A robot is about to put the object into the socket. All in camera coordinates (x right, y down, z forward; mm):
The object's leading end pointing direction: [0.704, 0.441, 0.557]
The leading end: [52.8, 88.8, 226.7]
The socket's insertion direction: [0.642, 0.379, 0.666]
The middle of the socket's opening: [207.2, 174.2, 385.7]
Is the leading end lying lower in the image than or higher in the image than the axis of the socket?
lower

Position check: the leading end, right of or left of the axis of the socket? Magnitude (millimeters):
2.5 mm left

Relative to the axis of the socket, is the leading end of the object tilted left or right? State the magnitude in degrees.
5.1° right

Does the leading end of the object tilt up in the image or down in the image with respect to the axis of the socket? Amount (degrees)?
6.2° down
